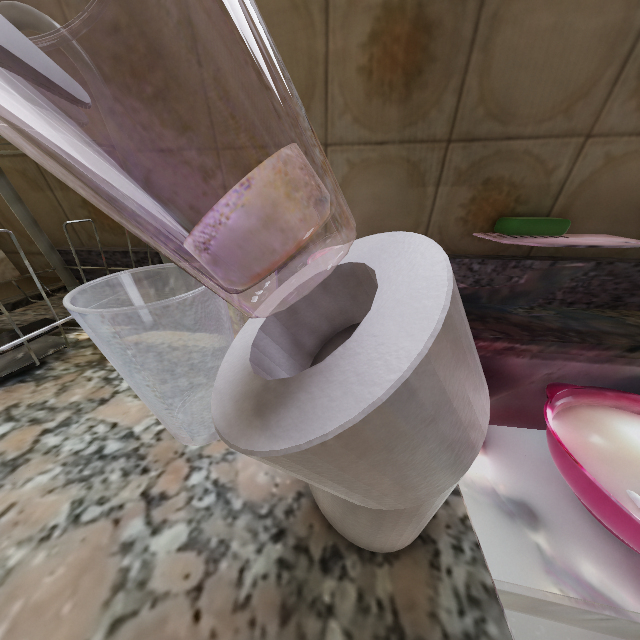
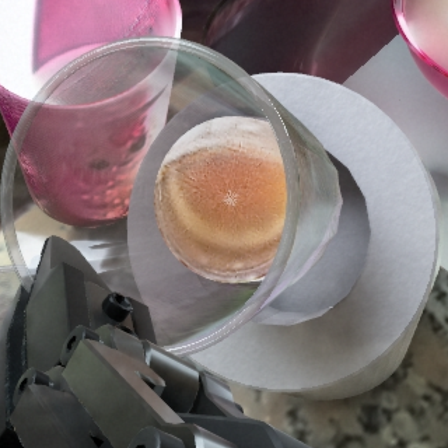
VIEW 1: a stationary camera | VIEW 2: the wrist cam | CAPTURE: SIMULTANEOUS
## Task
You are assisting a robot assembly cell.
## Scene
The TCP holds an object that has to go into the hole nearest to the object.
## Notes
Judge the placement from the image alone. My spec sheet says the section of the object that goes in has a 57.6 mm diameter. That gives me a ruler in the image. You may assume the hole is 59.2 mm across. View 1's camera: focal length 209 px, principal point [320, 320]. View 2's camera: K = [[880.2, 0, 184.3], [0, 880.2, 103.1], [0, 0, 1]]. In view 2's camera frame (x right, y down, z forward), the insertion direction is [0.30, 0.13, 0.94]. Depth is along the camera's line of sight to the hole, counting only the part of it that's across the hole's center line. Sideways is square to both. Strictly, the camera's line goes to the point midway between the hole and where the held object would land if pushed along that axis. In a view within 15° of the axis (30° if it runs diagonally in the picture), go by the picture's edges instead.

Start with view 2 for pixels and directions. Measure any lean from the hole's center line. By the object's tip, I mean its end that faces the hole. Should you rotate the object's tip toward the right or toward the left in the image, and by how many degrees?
Toward the left, 2°
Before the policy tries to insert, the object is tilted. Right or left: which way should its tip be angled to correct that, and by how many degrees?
Left, 2 degrees
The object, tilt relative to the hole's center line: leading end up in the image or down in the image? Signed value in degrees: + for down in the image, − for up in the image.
-1
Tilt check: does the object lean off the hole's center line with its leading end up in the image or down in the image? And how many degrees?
up, 1 degree
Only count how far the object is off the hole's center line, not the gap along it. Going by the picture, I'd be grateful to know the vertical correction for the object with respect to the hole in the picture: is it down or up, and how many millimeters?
Down, 8.6 mm
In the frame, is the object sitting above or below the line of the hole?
Above
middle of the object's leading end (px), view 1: [300, 271]
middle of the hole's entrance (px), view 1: [306, 311]
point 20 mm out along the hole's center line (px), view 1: [272, 272]
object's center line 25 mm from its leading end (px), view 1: [251, 211]
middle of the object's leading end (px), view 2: [259, 200]
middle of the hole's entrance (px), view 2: [274, 228]
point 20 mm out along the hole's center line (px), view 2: [259, 229]
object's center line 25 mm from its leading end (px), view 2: [235, 198]
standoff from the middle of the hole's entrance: 12.7 mm
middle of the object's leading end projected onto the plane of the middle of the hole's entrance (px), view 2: [268, 200]
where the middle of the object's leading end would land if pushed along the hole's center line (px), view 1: [319, 295]
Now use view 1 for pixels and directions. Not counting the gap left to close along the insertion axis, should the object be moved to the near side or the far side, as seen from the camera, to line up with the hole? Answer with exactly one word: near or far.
near
